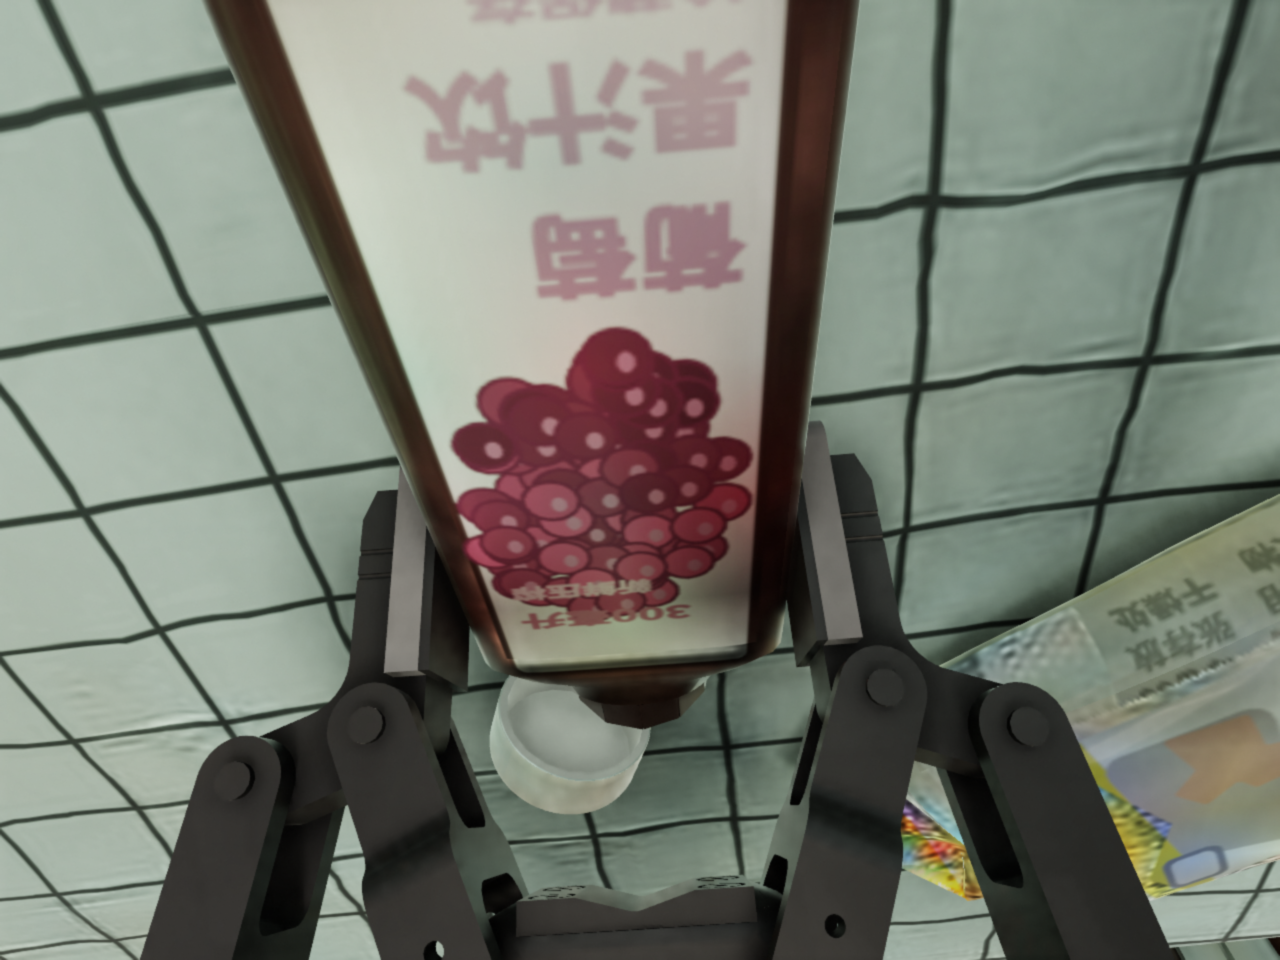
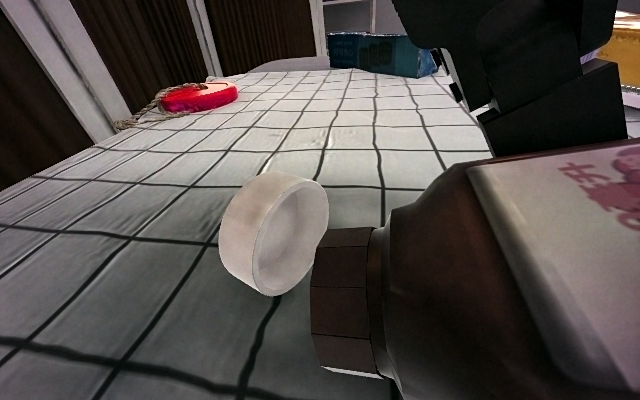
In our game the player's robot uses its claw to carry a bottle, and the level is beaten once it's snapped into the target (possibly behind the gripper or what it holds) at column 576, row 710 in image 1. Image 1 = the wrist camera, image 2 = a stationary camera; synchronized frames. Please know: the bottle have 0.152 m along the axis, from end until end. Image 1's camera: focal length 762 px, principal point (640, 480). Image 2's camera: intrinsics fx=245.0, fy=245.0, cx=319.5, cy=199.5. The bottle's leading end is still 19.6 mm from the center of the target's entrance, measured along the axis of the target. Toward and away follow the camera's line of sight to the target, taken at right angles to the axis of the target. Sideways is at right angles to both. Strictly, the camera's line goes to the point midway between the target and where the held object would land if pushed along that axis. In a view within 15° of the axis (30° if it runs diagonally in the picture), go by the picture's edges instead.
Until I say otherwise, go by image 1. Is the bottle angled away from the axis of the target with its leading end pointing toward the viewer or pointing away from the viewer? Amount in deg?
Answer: Away, 18°
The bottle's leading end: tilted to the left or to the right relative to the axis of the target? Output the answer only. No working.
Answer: Right
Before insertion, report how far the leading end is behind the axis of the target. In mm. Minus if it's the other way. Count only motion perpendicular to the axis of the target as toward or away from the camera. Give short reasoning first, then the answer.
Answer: Image 1: leading end at (640, 663), target at (576, 710)
Image 2: leading end at (334, 293), target at (297, 238)
Let g be the gap along the axis, d the offset away from image 1's camera, and s the offset to the right in image 1
s ≈ 10.2 mm
In image 1 it looks 14.5 mm out along the axis: 0.64 g + 0.77 d - 0.03 s = 14.5
In image 2 it looks 8.7 mm across the axis (down is positive): 0.78 d + 0.62 s = 8.7
Solving: g = 19.5 mm, d = 3.0 mm
So: +3.0
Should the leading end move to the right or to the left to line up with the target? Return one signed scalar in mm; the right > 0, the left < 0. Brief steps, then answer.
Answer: Leading end at (640, 663), target at (576, 710)
Gap along the axis ≈ 19.6 mm
Pushed straight in, it lands at (618, 717)
Its miss has a component of 42.5 px to the right
Scale that way ≈ 4.15 px/mm
Offset = 42.5 / 4.15 = 10.2 mm
So: -10.2
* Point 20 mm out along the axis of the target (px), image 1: (595, 654)
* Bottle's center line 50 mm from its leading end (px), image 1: (621, 523)
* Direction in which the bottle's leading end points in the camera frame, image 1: [0.07, 0.68, 0.73]
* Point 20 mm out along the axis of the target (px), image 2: (355, 263)
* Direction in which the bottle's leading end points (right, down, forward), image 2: [-0.93, 0.11, 0.36]
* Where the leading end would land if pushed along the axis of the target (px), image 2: (275, 262)
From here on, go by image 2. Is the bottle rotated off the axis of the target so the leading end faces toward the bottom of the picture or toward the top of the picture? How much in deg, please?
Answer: Down, 23°
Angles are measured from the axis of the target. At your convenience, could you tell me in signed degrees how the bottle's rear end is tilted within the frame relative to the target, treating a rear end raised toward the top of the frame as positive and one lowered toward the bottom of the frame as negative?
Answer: +23°
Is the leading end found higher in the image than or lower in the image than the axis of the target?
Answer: Lower
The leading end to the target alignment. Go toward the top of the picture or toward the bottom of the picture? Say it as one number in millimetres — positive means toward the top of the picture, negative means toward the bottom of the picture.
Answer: +9.1
